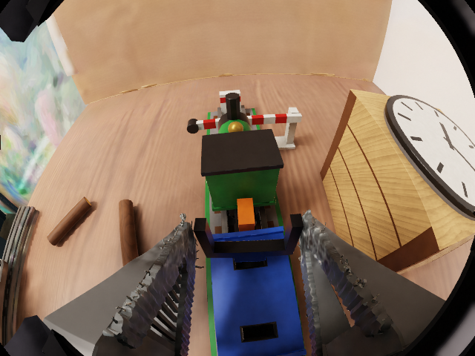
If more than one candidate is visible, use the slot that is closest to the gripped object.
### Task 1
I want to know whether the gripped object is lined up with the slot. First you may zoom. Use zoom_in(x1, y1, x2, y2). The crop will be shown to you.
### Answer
zoom_in(200, 170, 300, 270)
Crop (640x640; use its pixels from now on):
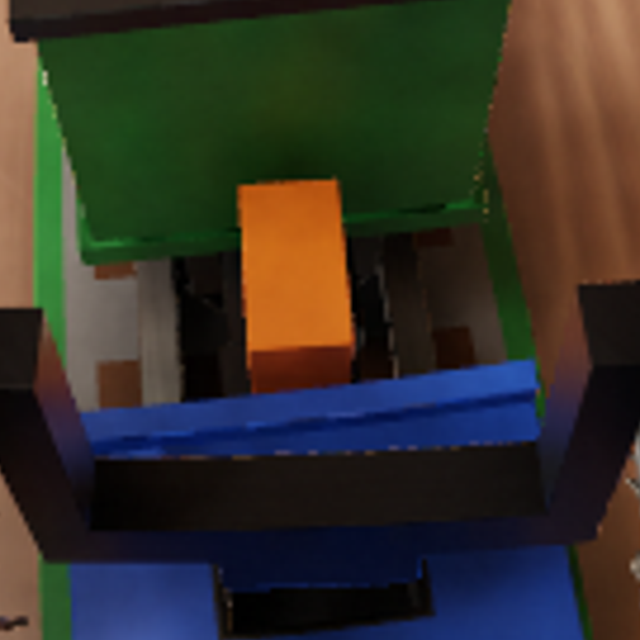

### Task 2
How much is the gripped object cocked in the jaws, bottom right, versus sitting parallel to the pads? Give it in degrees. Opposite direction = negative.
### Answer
1
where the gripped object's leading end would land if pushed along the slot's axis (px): (318, 580)
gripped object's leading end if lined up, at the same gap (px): (321, 558)
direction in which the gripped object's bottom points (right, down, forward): [0.07, 0.72, 0.70]
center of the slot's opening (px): (320, 580)

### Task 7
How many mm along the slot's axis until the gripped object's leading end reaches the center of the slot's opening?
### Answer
Hard to tell from nearly end-on: probably 5 to 20 mm. A side view would settle it.

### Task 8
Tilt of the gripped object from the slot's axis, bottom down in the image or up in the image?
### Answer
down

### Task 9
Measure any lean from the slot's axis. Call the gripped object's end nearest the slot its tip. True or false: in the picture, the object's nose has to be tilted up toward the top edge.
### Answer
True

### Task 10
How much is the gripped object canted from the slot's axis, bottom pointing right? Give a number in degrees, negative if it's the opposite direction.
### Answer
1

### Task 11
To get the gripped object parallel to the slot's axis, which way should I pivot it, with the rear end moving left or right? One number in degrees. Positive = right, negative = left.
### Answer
1
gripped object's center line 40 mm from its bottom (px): (312, 360)

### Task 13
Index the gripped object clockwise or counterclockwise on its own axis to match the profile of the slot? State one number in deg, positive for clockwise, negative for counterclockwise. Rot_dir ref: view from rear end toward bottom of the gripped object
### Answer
-5

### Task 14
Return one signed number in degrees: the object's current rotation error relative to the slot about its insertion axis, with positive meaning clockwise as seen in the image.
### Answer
5
